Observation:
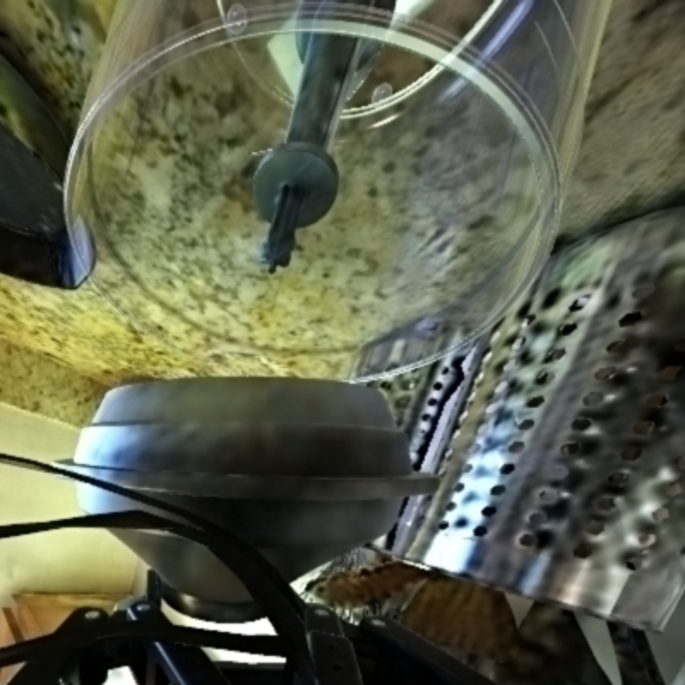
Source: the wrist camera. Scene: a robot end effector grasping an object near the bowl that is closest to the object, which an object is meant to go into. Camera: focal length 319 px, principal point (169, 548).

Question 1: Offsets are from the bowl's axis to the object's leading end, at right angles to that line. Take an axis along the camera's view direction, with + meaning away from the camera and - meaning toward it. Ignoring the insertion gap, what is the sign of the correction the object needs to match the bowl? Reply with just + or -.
-
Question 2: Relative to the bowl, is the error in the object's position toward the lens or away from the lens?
Away from the lens
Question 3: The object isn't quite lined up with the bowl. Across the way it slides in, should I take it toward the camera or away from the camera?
toward
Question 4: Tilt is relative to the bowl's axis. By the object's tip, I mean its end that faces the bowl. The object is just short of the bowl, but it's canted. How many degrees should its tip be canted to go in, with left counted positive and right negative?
-12°
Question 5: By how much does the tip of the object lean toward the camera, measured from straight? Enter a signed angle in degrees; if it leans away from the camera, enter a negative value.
9°
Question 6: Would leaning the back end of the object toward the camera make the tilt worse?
No
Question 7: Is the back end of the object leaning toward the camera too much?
No
